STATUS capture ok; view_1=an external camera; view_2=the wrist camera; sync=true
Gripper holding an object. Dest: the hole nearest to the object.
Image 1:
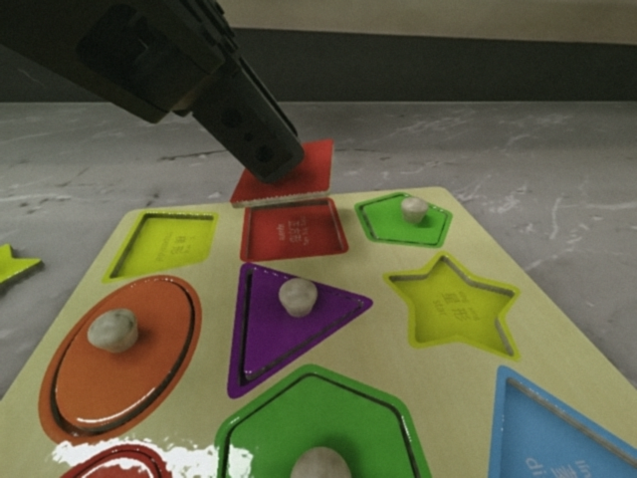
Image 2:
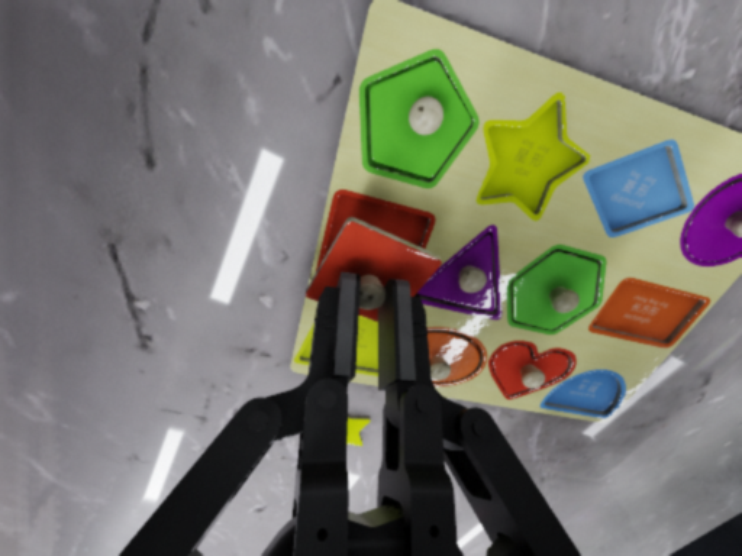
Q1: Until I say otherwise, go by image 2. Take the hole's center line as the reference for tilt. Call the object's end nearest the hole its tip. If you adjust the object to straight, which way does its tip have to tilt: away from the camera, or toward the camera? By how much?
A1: Away from the camera, 13 degrees

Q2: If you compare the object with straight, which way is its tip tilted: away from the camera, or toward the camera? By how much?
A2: Toward the camera, 13 degrees

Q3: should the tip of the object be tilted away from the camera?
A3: yes

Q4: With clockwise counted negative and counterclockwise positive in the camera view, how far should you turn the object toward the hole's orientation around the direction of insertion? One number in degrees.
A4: +13°

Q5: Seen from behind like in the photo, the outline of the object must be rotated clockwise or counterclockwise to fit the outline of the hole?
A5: counterclockwise

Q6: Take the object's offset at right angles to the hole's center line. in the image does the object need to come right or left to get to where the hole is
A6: right

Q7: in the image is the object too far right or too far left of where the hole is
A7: too far left
